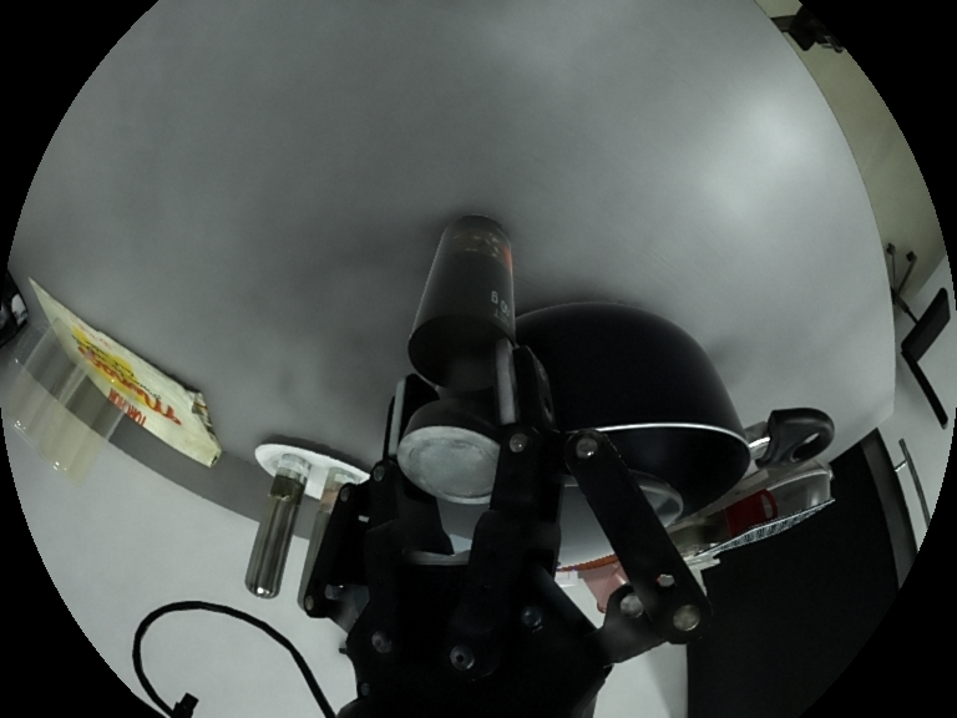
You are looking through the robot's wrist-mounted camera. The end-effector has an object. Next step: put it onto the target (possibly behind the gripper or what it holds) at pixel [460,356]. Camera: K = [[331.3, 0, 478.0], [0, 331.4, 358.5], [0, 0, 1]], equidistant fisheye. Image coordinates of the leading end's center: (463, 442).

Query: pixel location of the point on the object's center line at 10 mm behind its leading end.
(457, 464)
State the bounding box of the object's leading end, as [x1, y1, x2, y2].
[408, 398, 521, 476]
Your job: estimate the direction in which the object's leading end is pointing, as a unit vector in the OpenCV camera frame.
[0.17, -0.56, 0.81]
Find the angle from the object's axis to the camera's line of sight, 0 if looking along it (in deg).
51
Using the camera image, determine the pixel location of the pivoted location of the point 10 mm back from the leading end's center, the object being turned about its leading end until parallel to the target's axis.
(461, 468)
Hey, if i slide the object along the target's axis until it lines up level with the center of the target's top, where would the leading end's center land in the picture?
(469, 381)
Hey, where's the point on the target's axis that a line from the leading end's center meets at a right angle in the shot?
(452, 420)
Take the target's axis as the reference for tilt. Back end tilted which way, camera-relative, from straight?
Toward the camera.
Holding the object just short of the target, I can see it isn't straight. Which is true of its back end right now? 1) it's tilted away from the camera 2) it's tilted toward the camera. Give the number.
2
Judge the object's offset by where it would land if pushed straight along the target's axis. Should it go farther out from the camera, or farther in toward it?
Farther in toward the camera, 14.0 mm.
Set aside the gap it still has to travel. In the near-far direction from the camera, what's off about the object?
It's too far from the camera.
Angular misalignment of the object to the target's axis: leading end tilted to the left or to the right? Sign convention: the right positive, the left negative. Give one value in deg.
8
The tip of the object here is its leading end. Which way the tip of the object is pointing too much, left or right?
It points too much to the right.
